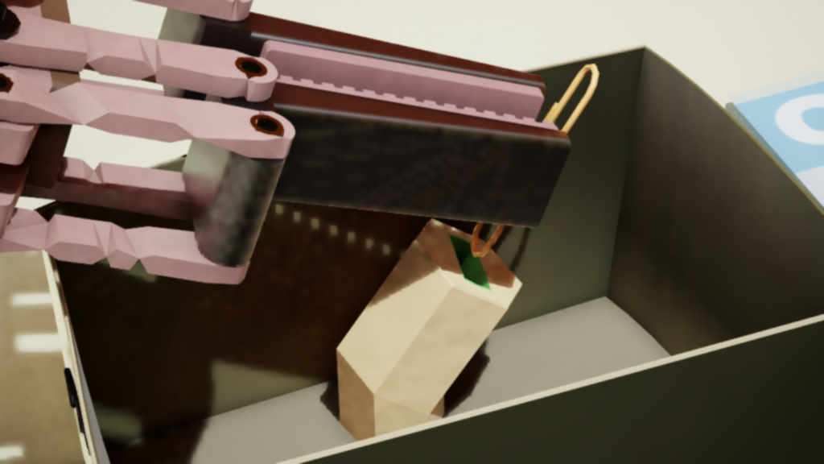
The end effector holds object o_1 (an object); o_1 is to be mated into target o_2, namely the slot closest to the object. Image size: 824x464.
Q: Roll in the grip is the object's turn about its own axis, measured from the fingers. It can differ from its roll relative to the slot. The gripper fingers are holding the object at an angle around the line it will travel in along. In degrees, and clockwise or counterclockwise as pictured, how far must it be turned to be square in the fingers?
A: 5 degrees, counterclockwise

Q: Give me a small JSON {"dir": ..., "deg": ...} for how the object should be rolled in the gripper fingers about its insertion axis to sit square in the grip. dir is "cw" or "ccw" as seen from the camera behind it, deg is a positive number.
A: {"dir": "ccw", "deg": 5}

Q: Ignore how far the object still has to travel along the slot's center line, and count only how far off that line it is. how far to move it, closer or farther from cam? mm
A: farther, 3.3 mm

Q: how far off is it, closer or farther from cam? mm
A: closer, 3.3 mm

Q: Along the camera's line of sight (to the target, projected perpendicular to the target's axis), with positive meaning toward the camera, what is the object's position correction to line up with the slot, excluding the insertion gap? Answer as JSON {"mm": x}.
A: {"mm": -3.3}

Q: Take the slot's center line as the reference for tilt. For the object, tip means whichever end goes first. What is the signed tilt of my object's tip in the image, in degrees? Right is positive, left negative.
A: 3°

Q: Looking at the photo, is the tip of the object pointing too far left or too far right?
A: It's pointing too far right.

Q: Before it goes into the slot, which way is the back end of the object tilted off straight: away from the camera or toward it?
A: The back end is tilted 2° toward the camera.

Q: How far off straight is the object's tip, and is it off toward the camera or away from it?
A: 2°, away from the camera

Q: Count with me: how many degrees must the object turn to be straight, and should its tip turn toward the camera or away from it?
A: 2 degrees, toward the camera.

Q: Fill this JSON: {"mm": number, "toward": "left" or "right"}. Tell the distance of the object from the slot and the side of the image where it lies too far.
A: {"mm": 0.6, "toward": "left"}

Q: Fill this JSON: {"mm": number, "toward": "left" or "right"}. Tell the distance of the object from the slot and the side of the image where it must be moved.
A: {"mm": 0.6, "toward": "right"}

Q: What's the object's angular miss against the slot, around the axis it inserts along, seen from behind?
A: 4 degrees clockwise

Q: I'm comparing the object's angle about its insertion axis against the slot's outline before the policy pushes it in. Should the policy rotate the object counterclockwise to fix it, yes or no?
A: Yes.
